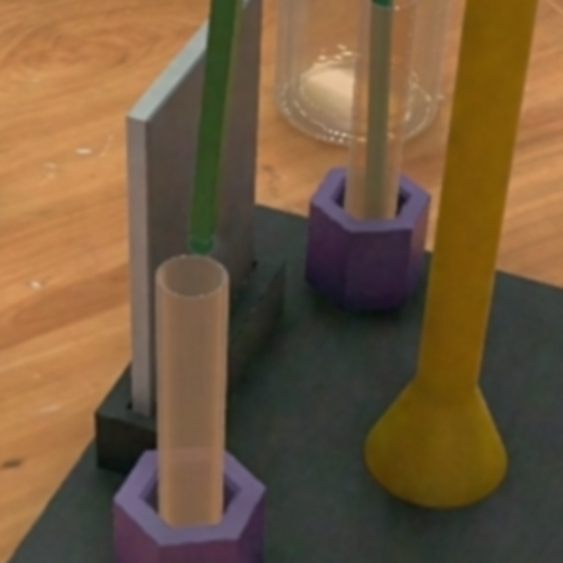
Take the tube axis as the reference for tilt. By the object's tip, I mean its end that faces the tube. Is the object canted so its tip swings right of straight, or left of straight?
Left
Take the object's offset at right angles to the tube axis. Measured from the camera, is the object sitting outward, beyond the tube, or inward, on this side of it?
Outward
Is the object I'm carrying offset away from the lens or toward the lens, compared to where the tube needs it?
It's offset away from the lens.
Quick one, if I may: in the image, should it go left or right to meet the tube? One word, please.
left
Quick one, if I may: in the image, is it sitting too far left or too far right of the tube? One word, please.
right
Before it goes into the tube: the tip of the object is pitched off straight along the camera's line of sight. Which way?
Away from the lens
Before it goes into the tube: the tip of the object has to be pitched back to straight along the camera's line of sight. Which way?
Toward the lens
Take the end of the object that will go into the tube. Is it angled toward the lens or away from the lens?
Away from the lens
